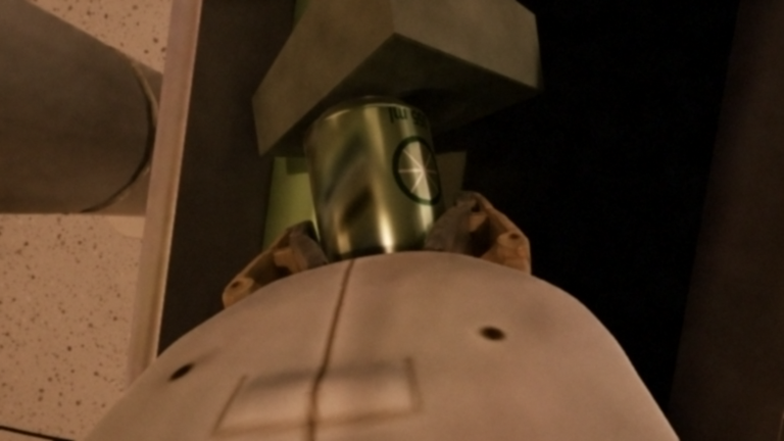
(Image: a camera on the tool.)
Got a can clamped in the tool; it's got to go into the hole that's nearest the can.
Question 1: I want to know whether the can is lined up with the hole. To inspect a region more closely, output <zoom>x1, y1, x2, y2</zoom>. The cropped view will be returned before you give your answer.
<zoom>170, 0, 550, 380</zoom>
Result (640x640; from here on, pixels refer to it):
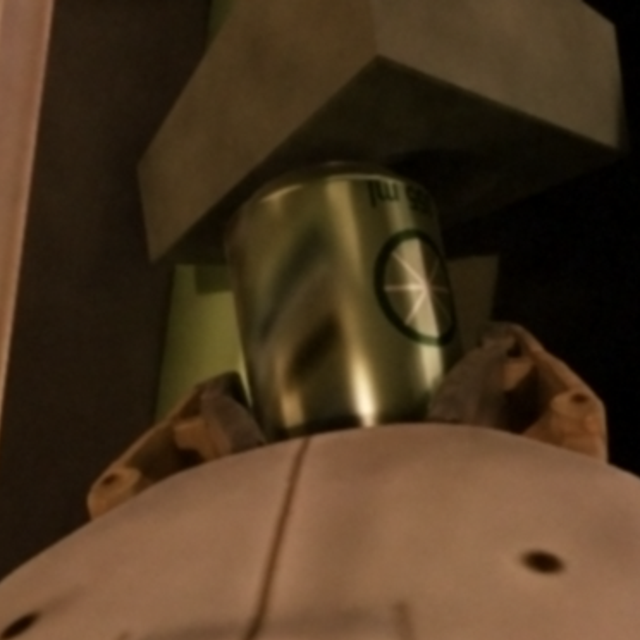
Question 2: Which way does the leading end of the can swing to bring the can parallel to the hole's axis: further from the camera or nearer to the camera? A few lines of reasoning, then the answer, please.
If it were straight, the can would be seen about 71° from end-on
It's seen about 66° from end-on
Its back end leans 71 - 66 = 5° nearer to the camera, so its leading end points further from the camera
Answer: nearer
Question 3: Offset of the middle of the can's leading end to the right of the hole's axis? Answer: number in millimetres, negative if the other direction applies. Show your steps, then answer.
Leading end at (326, 201), hole at (400, 194)
Gap along the axis ≈ 4.8 mm
Pushed straight in, it lands at (324, 186)
Its miss has a component of 74.5 px to the left
Scale that way ≈ 3.02 px/mm
Offset = 74.5 / 3.02 = 24.7 mm
Answer: -24.7
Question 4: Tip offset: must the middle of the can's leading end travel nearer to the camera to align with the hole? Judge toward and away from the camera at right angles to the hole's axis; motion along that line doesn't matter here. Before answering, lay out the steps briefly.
Leading end at (326, 201), hole at (400, 194)
Gap along the axis ≈ 4.8 mm
Pushed straight in, it lands at (324, 186)
Its miss has a component of 19.5 px nearer to the camera
Scale that way ≈ 1.08 px/mm
Offset = 19.5 / 1.08 = 18.1 mm
Answer: no
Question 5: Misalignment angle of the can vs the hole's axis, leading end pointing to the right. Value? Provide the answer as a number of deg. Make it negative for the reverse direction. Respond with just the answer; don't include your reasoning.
-3
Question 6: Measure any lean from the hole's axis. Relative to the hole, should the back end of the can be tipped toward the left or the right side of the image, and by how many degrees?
Toward the left side, 3 degrees
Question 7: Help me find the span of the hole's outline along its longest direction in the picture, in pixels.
201
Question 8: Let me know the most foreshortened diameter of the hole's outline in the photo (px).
69
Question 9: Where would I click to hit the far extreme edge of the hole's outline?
(398, 223)
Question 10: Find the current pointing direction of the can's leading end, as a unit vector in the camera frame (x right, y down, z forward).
[-0.18, -0.98, 0.08]
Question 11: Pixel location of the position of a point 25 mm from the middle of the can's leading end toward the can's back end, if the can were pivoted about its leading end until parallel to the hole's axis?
(337, 280)
